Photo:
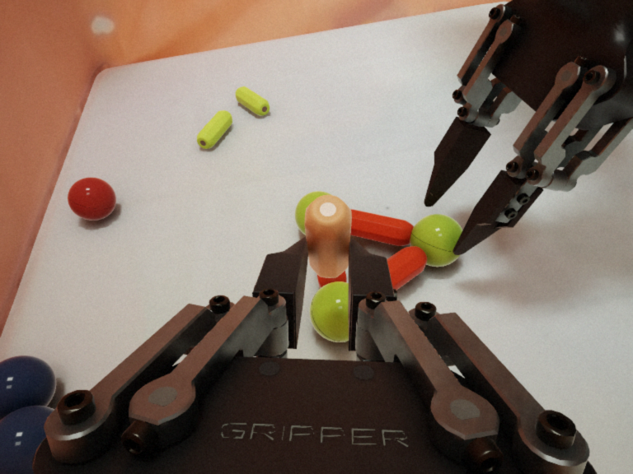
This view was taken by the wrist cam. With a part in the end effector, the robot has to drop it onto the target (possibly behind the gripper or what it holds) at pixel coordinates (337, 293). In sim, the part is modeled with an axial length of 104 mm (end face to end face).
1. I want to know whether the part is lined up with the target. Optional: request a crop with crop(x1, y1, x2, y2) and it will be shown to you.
crop(290, 210, 420, 340)
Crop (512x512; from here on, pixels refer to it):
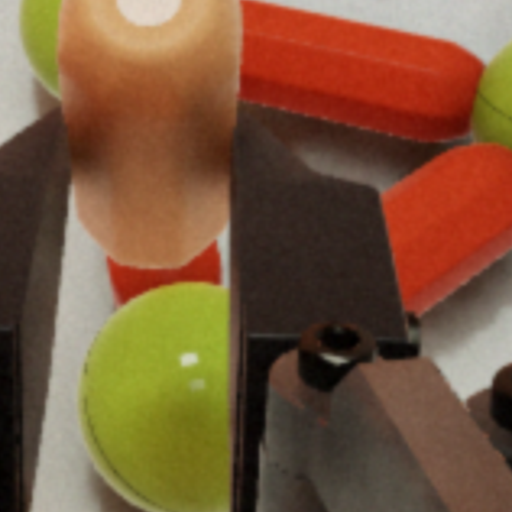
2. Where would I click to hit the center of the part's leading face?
[156, 297]
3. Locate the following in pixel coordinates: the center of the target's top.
[187, 330]
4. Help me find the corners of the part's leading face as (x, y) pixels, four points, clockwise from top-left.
[48, 291], [161, 198], [265, 303], [149, 402]
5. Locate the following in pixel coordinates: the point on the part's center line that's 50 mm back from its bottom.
[151, 129]
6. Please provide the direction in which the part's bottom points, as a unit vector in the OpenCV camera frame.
[0.04, 0.46, 0.89]
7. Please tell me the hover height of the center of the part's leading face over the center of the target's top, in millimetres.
10.7 mm
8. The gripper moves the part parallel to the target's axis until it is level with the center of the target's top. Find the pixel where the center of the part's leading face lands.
[160, 344]
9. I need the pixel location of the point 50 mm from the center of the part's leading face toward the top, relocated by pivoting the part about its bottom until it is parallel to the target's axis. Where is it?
[128, 26]
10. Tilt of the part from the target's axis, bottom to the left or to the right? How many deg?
Left, 2°
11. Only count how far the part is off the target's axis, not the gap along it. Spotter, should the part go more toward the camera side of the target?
No
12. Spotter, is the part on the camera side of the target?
Yes
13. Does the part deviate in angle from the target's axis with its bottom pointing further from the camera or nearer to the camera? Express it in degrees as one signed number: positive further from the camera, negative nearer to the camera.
17
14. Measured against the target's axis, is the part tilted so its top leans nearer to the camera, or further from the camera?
Nearer
